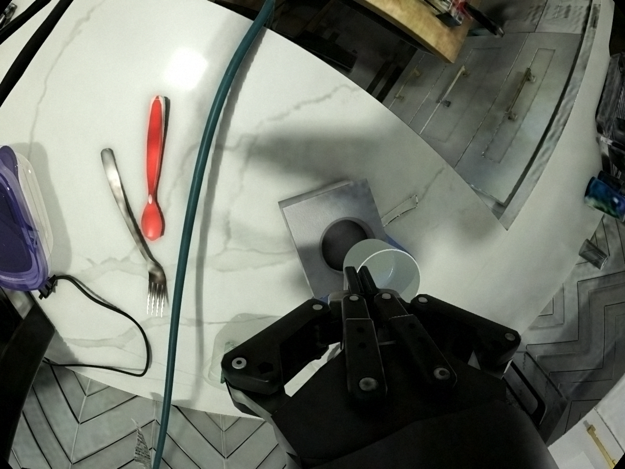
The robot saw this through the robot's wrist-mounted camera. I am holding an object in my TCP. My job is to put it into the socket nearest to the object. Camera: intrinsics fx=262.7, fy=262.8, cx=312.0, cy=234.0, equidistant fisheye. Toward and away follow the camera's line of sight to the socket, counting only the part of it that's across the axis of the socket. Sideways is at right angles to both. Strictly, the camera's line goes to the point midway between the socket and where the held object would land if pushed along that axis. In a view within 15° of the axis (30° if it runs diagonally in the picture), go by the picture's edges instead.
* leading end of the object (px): (369, 265)
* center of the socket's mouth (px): (348, 246)
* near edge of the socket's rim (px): (323, 237)
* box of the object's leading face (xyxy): [343, 238, 395, 290]
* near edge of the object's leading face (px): (345, 256)
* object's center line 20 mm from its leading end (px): (376, 272)
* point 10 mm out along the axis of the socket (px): (352, 247)
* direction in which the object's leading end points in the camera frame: [-0.05, -0.15, 0.99]
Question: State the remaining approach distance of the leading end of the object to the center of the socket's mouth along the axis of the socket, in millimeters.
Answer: Can't tell exactly from this far: probably 10 to 34 mm. A closer look would help.
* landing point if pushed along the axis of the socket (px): (364, 263)
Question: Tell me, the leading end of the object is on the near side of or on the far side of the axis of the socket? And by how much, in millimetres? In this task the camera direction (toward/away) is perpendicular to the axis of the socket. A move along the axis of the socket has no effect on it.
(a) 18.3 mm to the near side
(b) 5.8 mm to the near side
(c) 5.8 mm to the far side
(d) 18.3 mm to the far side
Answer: d
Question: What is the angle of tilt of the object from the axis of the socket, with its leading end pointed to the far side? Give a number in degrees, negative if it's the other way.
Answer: 2.9
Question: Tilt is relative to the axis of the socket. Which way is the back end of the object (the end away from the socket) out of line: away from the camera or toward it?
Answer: Toward it
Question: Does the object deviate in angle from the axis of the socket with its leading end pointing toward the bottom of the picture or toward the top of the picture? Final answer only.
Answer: up
